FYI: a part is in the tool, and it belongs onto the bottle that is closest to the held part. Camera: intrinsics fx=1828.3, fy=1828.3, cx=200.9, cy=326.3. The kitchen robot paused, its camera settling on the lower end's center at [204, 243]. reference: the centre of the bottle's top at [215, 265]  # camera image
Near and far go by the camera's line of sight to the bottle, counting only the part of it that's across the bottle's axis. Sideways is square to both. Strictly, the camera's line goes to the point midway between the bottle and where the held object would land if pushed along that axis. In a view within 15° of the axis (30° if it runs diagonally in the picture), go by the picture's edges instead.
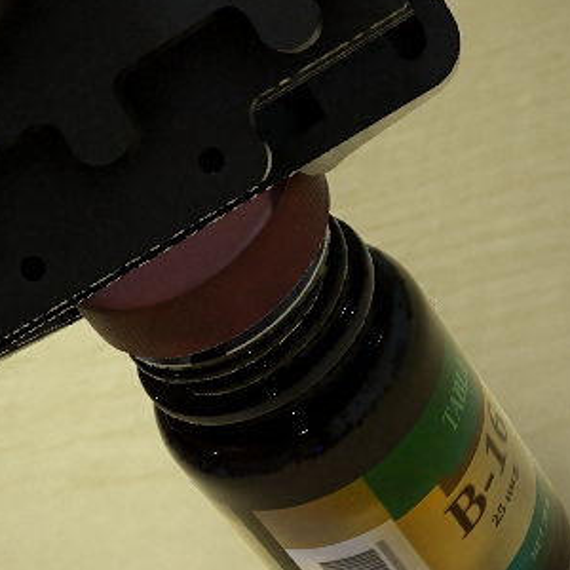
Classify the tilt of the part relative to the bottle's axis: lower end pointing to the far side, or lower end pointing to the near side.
Far side
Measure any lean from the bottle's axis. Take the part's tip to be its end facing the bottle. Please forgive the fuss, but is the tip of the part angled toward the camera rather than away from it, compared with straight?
No
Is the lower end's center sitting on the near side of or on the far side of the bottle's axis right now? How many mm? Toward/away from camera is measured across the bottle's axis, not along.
0.4 mm to the far side
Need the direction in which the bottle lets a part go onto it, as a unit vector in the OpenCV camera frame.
[0.48, 0.61, 0.63]
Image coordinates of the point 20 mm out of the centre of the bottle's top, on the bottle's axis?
[147, 175]
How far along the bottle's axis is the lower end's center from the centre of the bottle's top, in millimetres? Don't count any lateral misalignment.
4.4 mm
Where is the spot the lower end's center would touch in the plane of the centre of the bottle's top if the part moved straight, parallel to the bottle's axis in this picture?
[218, 262]
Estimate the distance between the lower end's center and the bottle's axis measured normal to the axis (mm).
0.7
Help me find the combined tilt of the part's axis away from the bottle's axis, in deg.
4
